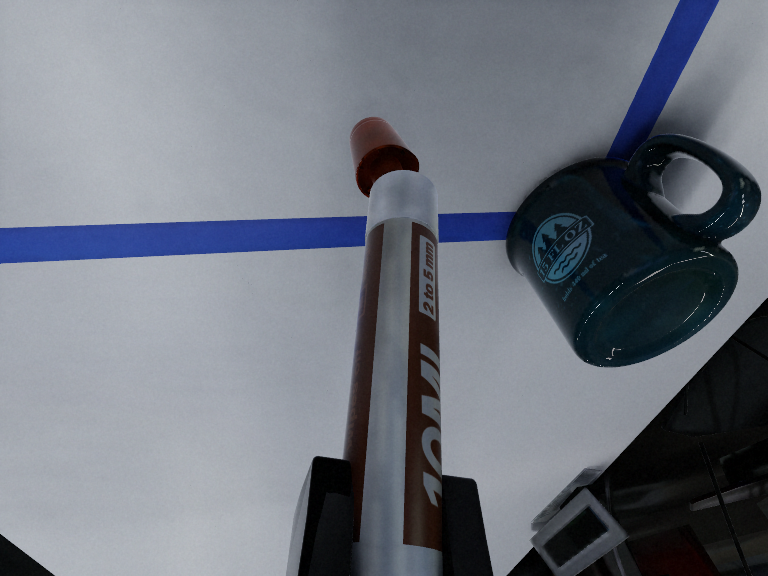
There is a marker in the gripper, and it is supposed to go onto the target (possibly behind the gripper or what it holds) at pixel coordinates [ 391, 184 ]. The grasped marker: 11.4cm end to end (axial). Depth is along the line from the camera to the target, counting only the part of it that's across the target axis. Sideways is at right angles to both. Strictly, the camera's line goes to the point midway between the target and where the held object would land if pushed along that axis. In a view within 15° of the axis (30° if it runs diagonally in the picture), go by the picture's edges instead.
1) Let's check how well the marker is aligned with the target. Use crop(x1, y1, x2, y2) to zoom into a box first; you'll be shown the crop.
crop(320, 120, 510, 310)
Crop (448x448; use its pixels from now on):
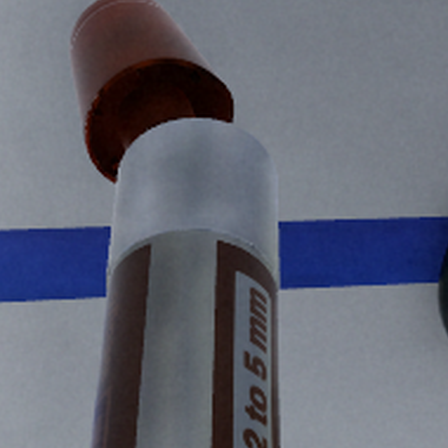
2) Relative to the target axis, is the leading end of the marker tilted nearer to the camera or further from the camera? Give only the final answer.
Nearer
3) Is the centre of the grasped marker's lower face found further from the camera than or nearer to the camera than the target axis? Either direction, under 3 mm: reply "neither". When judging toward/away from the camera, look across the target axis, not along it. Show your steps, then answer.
Leading end at [197, 180], target at [167, 151]
Gap along the axis ≈ 9.6 mm
Pushed straight on, it lands at [177, 136]
Its miss has a component of 9.9 px nearer to the camera
Scale that way ≈ 7.21 px/mm
Offset = 9.9 / 7.21 = 1.4 mm
Final answer: neither
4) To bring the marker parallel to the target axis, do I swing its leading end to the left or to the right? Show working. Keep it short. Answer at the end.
Leading end at [197, 180]
30 mm back along its center line: [187, 396]
If it were straight, that would be at [275, 357]
The difference has a component of 97.7 px to the left
At about 10.76 px/mm, that's 97.7 / 10.76 = 9.1 mm
Its rear end leans asin(9.1 / 30) = 18° that way, so its leading end points to the right
Final answer: Left
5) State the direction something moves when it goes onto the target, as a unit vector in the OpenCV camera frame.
[-0.21, -0.68, 0.70]
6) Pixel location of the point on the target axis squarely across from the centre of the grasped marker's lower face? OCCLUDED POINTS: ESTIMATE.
[186, 196]
